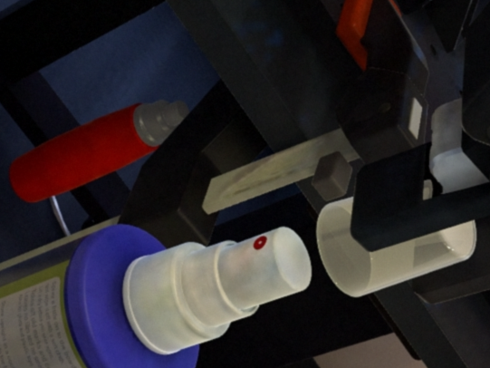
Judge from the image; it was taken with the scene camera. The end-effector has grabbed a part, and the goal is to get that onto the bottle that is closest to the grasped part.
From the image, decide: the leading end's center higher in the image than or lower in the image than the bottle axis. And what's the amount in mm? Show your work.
Leading end at [344, 249], bottle at [293, 257]
Gap along the axis ≈ 14.9 mm
Pushed straight on, it lands at [296, 266]
Its miss has a component of 8.6 px toward the bottom of the picture
Scale that way ≈ 3.89 px/mm
Offset = 8.6 / 3.89 = 2.2 mm
So: Lower, 2.2 mm

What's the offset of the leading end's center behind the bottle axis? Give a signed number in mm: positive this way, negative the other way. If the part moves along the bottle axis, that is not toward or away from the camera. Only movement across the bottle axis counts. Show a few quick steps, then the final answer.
Leading end at [344, 249], bottle at [293, 257]
Gap along the axis ≈ 14.9 mm
Pushed straight on, it lands at [296, 266]
Its miss has a component of 0.5 px toward the viewer
Scale that way ≈ 1.95 px/mm
Offset = 0.5 / 1.95 = 0.3 mm
So: -0.3

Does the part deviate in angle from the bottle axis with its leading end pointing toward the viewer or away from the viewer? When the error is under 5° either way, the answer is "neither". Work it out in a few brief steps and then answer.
Leading end at [344, 249]
10 mm back along its center line: [378, 239]
If it were straight, that would be at [378, 237]
The difference has a component of 0.8 px toward the viewer
At about 1.81 px/mm, that's 0.8 / 1.81 = 0.4 mm
Its rear end leans asin(0.4 / 10) = 2° that way, so its leading end points away from the viewer
So: neither
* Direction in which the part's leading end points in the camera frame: [-0.75, 0.30, 0.59]
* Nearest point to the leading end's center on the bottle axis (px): [342, 241]
